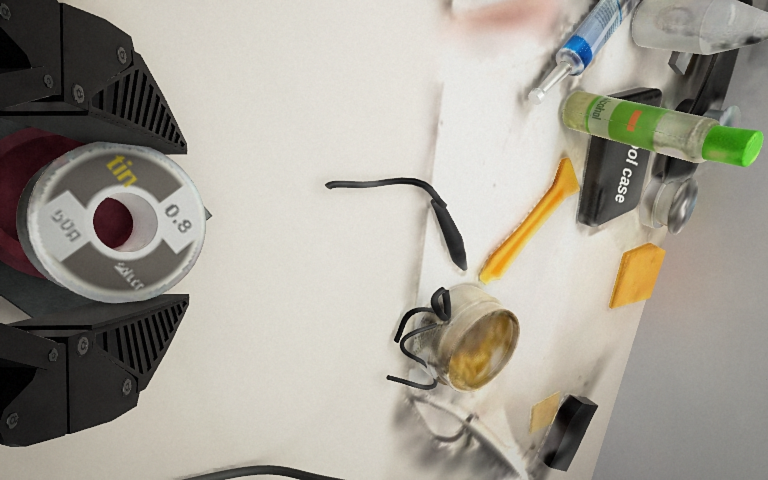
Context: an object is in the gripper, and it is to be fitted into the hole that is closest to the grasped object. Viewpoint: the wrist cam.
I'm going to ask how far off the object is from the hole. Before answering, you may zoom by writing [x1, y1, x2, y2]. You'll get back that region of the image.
[0, 70, 300, 370]
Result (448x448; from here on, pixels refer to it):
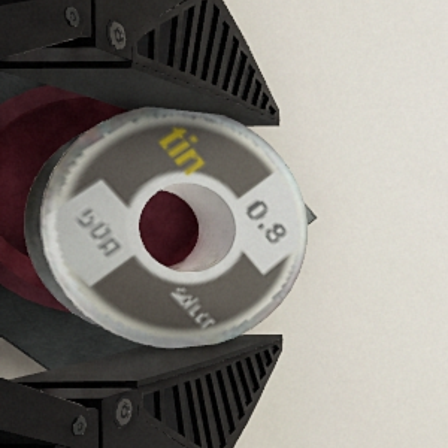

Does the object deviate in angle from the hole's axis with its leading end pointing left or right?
Left

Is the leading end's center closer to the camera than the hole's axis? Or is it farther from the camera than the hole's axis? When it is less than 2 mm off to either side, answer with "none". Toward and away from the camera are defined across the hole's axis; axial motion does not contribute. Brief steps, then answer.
Leading end at [156, 228], hole at [106, 203]
Gap along the axis ≈ 16.0 mm
Pushed straight in, it lands at [149, 209]
Its miss has a component of 13.8 px farther from the camera
Scale that way ≈ 3.49 px/mm
Offset = 13.8 / 3.49 = 4.0 mm
Answer: Farther

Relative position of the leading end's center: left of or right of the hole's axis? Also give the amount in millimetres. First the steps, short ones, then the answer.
Leading end at [156, 228], hole at [106, 203]
Gap along the axis ≈ 16.0 mm
Pushed straight in, it lands at [149, 209]
Its miss has a component of 39.4 px right
Scale that way ≈ 4.15 px/mm
Offset = 39.4 / 4.15 = 9.5 mm
Answer: 9.5 mm right

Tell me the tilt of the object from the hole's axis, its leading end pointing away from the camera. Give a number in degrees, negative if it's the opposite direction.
17

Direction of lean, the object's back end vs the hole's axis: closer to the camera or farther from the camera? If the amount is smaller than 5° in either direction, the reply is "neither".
Closer
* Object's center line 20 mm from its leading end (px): [177, 229]
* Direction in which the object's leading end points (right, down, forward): [-0.67, -0.04, 0.74]
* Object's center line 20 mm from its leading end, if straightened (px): [165, 256]
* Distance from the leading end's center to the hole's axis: 10.3 mm
